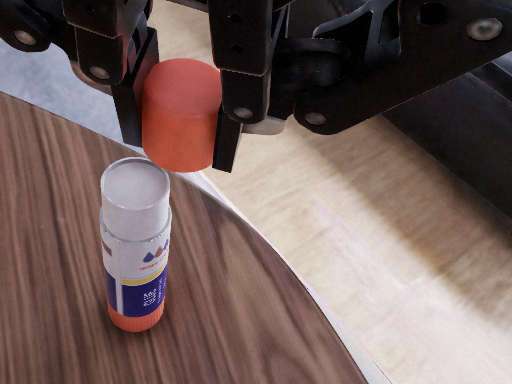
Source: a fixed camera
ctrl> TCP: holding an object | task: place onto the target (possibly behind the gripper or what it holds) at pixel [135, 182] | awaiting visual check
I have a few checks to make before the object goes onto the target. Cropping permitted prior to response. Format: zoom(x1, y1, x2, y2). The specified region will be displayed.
zoom(60, 40, 290, 270)
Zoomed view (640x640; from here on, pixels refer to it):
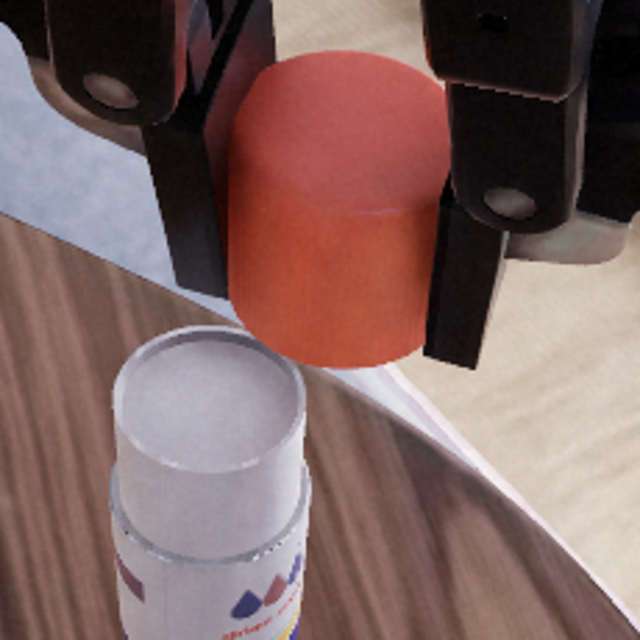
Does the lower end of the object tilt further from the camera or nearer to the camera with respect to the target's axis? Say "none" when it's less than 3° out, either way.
none
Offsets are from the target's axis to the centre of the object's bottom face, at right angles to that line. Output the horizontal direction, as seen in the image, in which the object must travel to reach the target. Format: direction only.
left
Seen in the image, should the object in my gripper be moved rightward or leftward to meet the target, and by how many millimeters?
Leftward, 15 mm
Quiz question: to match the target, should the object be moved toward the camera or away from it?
Toward it
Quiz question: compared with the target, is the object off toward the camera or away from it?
Away from it
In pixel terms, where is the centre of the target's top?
(210, 396)
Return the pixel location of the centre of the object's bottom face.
(340, 285)
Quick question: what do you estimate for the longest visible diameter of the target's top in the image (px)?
193 px
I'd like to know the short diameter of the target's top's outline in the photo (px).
147 px
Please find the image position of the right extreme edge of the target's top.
(306, 401)
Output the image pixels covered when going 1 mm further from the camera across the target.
6.2
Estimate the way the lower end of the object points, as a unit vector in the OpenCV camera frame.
[-0.16, 0.61, 0.78]
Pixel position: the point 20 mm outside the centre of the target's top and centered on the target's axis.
(210, 288)
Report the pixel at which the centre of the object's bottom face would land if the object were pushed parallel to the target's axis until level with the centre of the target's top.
(332, 374)
